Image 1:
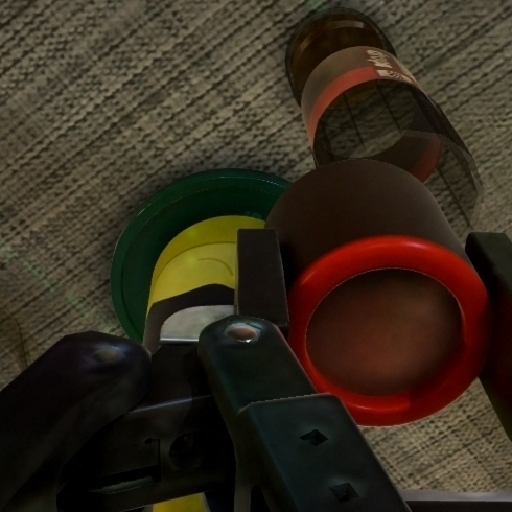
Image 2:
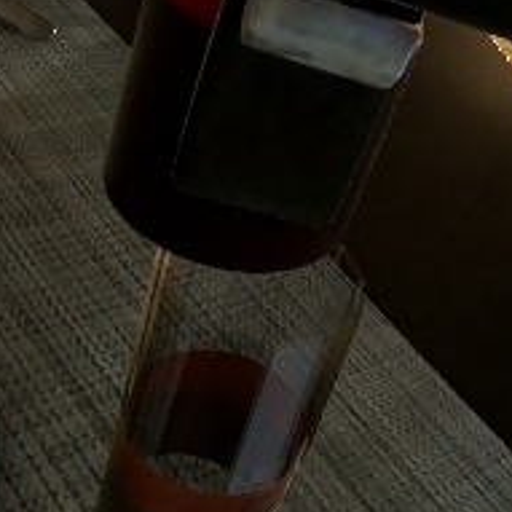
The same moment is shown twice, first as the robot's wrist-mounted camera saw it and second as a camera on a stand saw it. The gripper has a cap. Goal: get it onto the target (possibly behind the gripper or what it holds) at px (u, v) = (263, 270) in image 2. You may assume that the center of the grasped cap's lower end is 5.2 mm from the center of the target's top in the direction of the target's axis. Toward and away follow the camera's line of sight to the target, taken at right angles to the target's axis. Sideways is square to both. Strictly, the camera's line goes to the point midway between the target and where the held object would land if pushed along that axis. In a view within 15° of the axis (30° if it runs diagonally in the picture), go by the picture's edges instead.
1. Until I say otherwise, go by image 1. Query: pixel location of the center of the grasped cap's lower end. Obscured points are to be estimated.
(353, 245)

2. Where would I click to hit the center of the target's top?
(404, 203)

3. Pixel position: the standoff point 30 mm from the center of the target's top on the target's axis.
(435, 274)

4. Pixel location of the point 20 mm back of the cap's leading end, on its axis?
(366, 293)

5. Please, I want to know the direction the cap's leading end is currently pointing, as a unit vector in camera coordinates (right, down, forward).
[-0.02, -0.42, 0.91]

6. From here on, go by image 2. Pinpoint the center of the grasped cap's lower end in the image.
(229, 191)

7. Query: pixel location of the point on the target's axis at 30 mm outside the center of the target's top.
(313, 110)

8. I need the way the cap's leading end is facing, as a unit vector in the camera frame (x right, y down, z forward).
[-0.33, 0.76, 0.56]

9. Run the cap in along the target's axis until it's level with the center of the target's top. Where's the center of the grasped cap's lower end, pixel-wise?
(222, 216)

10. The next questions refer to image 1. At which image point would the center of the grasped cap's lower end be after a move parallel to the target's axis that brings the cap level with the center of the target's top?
(350, 234)

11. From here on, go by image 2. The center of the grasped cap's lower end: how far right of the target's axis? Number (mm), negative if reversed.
-8.5

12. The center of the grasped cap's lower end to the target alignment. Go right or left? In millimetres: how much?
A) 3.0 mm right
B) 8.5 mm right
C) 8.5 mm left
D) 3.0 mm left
B

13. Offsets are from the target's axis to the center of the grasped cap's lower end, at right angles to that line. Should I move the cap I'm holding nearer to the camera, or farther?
I should move it nearer.

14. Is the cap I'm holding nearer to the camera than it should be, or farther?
It's farther than it should be.

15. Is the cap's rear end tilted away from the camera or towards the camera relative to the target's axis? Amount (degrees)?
0°
